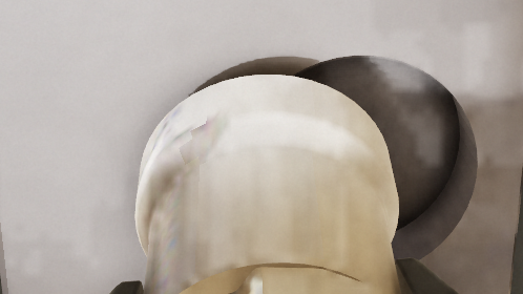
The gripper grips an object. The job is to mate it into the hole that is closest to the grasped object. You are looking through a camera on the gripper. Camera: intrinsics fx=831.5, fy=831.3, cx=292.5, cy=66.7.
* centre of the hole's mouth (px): (357, 172)
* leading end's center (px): (266, 177)
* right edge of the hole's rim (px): (479, 152)
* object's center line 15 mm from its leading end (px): (269, 243)
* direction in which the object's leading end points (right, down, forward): [-0.06, -0.53, 0.85]
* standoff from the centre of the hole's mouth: 4.5 mm
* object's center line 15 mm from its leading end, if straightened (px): (268, 223)
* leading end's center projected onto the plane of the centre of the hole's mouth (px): (265, 166)
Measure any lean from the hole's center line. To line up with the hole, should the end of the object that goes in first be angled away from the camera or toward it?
away
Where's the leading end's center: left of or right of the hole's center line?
left
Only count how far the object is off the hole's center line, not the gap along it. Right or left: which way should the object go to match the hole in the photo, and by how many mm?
Right, 15.1 mm
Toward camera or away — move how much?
4.1 mm away from the camera.
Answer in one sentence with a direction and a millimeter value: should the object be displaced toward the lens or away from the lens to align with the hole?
It should be displaced 4.1 mm away from the lens.
